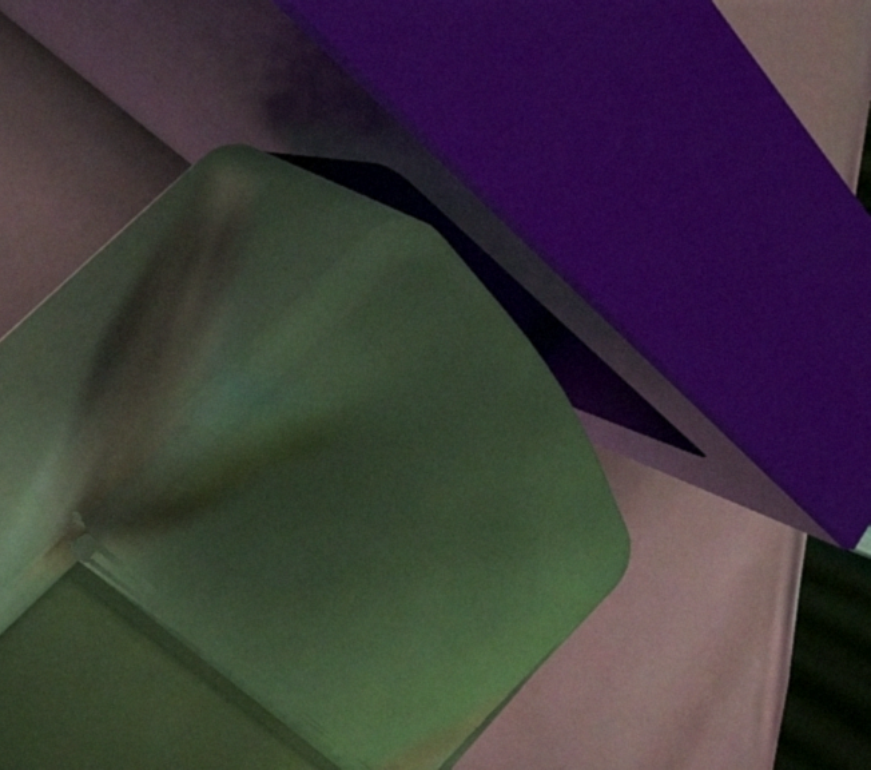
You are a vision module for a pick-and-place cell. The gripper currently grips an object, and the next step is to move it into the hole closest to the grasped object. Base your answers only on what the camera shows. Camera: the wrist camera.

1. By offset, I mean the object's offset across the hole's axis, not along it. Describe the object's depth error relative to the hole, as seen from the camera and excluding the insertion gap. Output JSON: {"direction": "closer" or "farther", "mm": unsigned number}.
{"direction": "closer", "mm": 11.2}
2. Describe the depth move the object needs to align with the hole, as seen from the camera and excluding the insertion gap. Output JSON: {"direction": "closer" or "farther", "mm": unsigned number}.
{"direction": "farther", "mm": 11.2}
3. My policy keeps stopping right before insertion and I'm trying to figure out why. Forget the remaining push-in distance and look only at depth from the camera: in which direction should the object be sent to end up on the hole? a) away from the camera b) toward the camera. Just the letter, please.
a
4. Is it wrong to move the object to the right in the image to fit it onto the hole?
Yes
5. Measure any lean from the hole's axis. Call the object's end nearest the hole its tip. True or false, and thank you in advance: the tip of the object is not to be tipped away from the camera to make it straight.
True
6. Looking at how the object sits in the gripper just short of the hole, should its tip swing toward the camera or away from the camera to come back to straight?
Its tip should swing 4° toward the camera.
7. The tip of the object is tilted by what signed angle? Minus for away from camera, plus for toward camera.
-4°
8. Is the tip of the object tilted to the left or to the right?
The tip is tilted to the right.
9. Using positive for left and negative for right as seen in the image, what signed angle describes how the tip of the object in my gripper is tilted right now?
-12°
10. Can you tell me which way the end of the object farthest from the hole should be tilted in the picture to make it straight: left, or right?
Right
